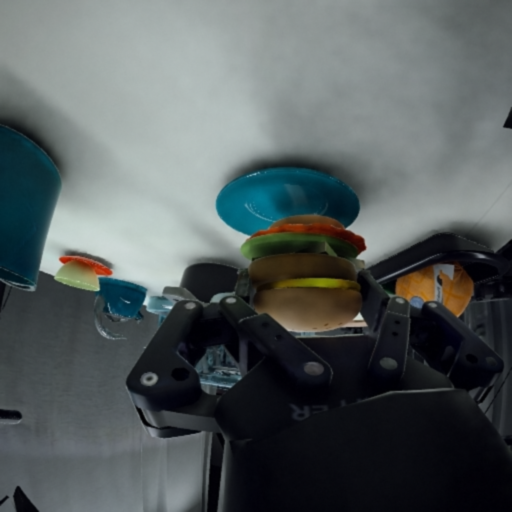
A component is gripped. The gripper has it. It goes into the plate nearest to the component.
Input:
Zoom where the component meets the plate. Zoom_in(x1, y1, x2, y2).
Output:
zoom_in(110, 140, 420, 450)
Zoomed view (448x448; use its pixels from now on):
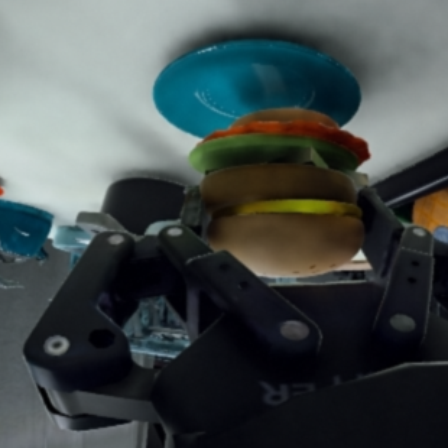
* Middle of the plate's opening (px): (256, 107)
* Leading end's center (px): (283, 128)
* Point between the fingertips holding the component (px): (280, 204)
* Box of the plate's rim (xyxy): [157, 47, 354, 145]
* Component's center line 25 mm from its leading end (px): (284, 181)
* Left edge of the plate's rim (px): (160, 108)
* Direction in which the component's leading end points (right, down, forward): [0.04, -0.96, 0.26]
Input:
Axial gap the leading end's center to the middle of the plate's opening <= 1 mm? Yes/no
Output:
No
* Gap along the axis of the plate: 11 mm
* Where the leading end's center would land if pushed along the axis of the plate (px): (283, 106)
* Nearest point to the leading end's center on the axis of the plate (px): (255, 129)
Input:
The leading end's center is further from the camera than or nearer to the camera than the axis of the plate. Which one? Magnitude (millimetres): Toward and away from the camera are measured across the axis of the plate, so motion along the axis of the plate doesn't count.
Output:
1 mm nearer
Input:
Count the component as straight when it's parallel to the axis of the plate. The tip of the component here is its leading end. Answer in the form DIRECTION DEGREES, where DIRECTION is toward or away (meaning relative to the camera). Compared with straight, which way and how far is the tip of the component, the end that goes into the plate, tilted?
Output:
toward 4
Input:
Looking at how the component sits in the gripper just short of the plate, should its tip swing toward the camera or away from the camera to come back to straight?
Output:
Its tip should swing 4° away from the camera.
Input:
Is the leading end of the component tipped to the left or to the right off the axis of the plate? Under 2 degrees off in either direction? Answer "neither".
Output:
neither
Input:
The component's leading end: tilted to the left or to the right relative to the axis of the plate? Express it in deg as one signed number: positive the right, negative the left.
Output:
-1
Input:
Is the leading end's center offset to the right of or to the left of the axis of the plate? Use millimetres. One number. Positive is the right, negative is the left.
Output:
13
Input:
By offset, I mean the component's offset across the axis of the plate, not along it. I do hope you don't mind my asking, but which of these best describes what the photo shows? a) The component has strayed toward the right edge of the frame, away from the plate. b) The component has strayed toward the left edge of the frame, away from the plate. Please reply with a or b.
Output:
a
